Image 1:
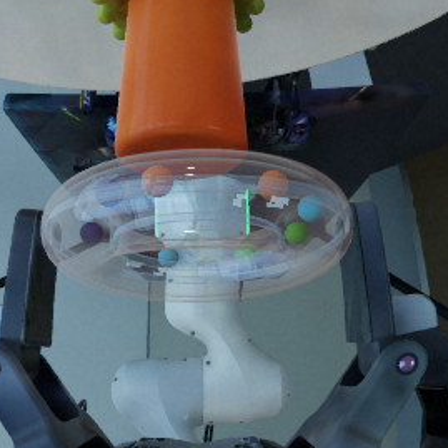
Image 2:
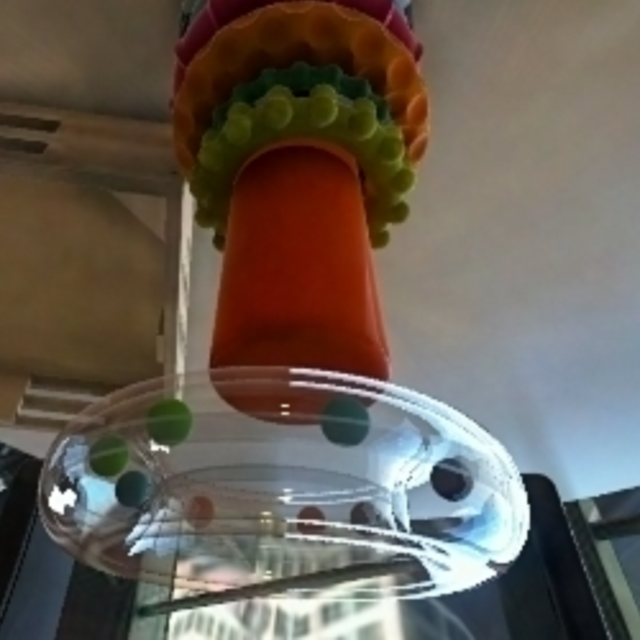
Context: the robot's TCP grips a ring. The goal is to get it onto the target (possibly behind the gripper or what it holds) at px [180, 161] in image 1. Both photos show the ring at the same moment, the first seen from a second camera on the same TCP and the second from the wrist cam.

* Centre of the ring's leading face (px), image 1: (196, 207)
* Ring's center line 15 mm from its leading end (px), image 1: (197, 257)
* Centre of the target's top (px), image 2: (298, 387)
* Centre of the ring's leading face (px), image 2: (276, 449)
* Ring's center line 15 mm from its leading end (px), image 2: (274, 532)
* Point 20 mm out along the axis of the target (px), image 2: (300, 479)
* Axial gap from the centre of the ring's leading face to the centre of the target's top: 14 mm
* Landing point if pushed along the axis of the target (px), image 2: (277, 385)
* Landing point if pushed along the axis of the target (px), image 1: (196, 161)
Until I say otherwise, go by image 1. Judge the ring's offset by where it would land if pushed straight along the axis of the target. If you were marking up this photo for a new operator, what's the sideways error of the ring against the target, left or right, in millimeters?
Right, 5 mm
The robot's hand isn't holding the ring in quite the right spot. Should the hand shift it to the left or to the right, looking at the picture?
It should shift it to the left.
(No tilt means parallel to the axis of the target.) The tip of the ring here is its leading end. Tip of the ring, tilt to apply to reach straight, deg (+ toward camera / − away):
6°
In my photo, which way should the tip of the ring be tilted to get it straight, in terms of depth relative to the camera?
Toward the camera
